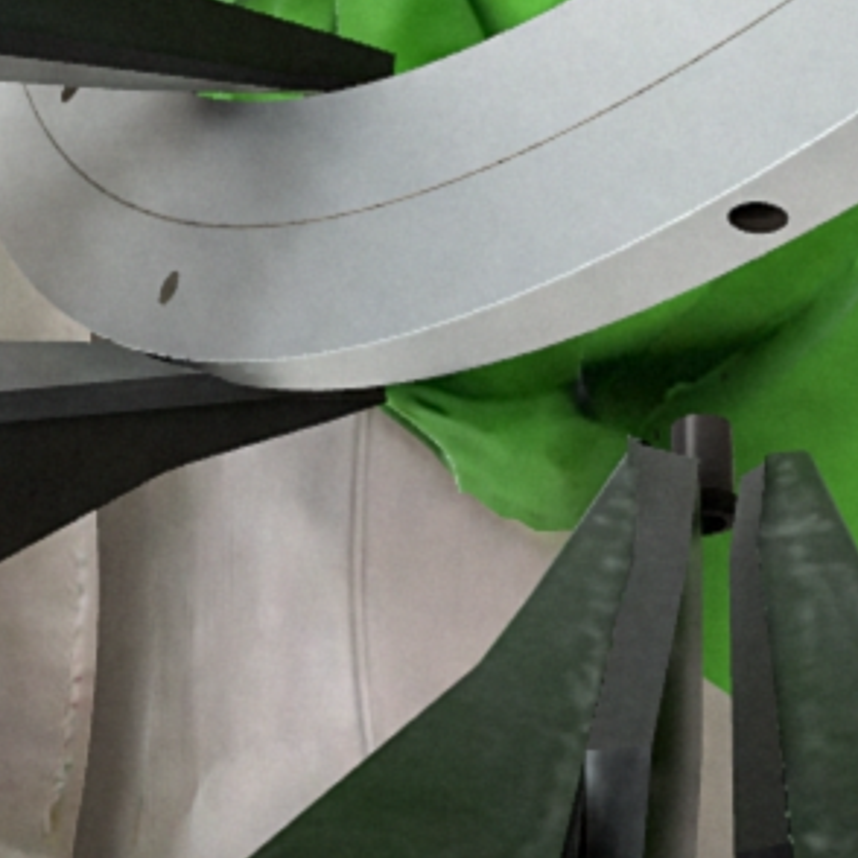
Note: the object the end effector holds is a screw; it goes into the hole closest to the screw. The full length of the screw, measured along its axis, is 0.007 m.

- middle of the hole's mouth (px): (758, 217)
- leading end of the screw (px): (701, 427)
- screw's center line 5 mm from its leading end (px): (704, 495)
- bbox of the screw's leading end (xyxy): [671, 414, 731, 441]
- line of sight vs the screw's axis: 64°
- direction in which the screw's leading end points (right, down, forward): [-0.04, -0.81, 0.59]
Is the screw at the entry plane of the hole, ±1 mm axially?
no
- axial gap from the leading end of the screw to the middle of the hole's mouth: 16.0 mm
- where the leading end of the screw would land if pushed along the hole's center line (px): (711, 228)
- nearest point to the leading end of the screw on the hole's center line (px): (751, 418)
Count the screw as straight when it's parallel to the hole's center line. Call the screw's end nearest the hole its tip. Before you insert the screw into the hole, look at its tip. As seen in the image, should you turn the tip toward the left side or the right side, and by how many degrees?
The right side, 5 degrees
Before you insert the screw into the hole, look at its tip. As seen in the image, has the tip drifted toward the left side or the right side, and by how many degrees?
The left side, 5 degrees
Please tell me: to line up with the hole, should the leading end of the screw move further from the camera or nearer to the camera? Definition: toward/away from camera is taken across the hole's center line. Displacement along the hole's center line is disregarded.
nearer
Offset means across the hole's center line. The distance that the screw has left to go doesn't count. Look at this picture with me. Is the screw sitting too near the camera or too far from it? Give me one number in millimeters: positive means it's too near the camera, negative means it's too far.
-1.7 mm
